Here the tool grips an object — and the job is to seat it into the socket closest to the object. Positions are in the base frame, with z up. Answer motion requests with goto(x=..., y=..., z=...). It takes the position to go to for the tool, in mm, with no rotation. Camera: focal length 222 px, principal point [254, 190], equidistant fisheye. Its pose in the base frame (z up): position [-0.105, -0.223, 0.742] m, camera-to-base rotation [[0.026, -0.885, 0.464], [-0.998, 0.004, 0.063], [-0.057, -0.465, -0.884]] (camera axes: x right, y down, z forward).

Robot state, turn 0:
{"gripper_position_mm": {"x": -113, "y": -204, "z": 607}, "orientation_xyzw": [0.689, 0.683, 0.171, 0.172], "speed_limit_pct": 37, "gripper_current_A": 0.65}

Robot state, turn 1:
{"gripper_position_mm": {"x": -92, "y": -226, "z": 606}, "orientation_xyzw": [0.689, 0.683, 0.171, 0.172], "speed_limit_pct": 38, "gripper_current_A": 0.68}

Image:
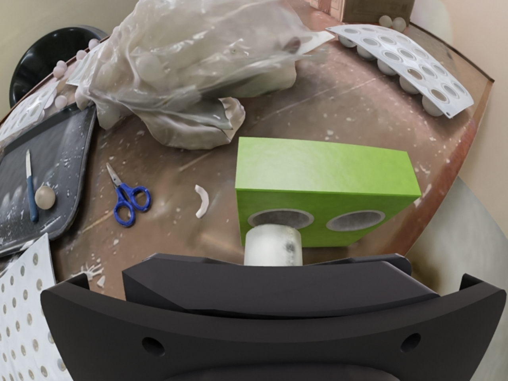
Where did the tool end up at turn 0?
{"x": -113, "y": -204, "z": 607}
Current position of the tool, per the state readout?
{"x": -92, "y": -226, "z": 606}
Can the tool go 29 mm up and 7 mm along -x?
goto(x=-99, y=-226, z=635)
